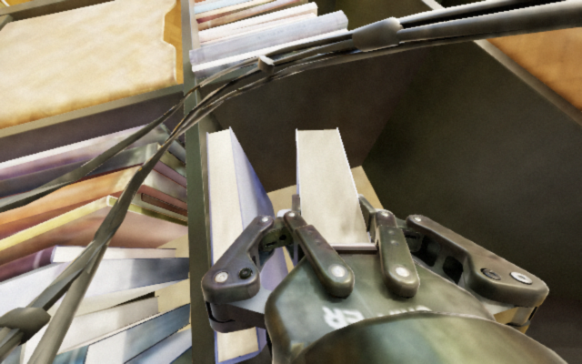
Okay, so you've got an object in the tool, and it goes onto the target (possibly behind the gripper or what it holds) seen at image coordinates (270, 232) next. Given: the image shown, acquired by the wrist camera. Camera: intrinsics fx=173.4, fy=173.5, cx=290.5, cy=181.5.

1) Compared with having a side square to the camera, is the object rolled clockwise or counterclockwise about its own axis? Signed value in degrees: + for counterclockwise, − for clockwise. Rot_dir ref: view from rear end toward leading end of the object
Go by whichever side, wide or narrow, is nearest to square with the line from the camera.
-19.0

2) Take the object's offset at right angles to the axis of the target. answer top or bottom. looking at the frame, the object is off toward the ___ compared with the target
bottom

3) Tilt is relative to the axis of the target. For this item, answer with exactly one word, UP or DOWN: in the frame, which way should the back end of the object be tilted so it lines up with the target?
UP

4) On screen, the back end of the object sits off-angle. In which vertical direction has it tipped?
Down

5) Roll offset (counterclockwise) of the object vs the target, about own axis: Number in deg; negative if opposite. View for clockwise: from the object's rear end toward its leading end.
-9.2
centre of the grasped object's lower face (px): (298, 239)
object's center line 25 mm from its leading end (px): (316, 239)
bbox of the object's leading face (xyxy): [296, 127, 307, 346]
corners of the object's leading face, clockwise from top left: (296, 127), (307, 346), (300, 325), (296, 214)
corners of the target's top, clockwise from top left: (229, 124), (272, 203), (294, 298), (261, 352)
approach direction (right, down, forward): [-0.96, 0.28, -0.04]
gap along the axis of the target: 39.9 mm
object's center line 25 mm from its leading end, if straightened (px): (315, 234)
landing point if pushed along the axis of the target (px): (272, 247)
